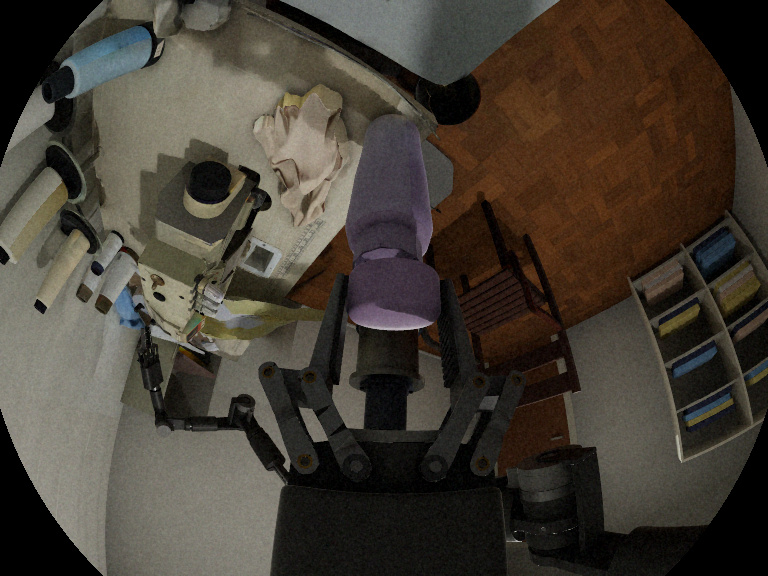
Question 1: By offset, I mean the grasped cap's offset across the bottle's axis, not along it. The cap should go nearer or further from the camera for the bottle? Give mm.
Further, 12.9 mm.
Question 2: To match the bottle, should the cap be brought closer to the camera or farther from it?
Farther
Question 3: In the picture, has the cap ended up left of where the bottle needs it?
No
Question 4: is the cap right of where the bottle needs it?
yes
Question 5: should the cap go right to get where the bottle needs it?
no
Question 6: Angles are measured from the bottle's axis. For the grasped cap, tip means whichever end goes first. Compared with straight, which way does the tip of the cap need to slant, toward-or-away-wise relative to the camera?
Away from the camera
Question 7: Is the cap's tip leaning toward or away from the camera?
It's leaning toward the camera.
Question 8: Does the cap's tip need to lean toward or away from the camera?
It needs to lean away from the camera.
